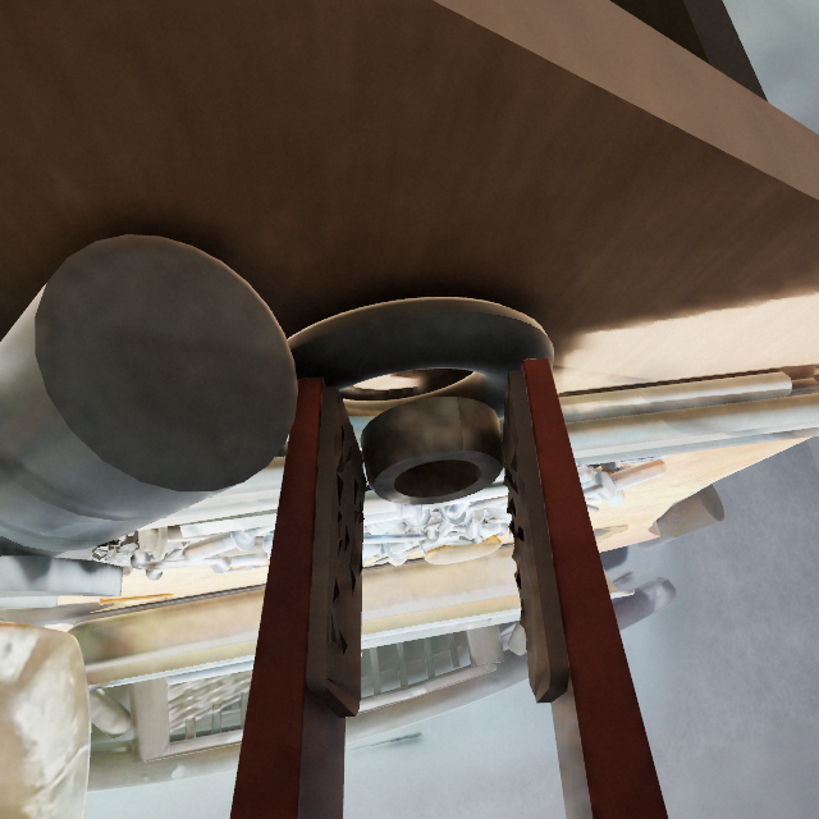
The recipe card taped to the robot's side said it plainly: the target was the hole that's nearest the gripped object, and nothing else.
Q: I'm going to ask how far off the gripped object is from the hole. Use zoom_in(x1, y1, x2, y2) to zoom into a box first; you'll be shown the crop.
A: zoom_in(210, 120, 690, 600)
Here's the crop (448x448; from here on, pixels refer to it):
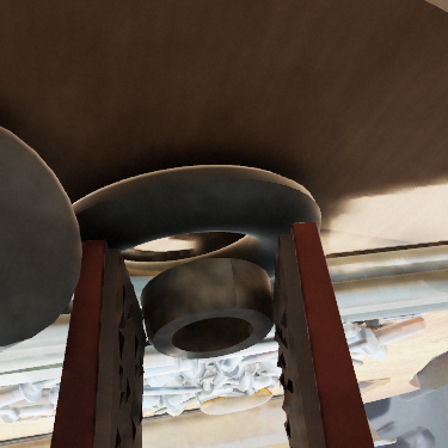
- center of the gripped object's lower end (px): (205, 292)
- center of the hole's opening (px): (184, 272)
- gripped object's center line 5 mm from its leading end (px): (209, 318)
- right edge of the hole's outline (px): (274, 256)
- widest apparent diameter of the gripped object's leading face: 131 px
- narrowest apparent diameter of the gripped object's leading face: 61 px
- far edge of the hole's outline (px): (190, 297)
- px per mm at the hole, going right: 5.5
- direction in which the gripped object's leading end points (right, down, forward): [-0.13, -0.86, 0.50]
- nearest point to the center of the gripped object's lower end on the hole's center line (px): (189, 299)
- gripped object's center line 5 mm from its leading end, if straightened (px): (210, 319)
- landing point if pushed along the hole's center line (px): (200, 265)
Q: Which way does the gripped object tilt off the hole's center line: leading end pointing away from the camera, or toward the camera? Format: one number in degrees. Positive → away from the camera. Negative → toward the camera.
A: 11
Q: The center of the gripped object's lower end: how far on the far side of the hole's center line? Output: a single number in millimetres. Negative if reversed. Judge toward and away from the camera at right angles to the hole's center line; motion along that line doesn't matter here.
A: -2.3
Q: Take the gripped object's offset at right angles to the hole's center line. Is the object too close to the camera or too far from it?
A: Too close
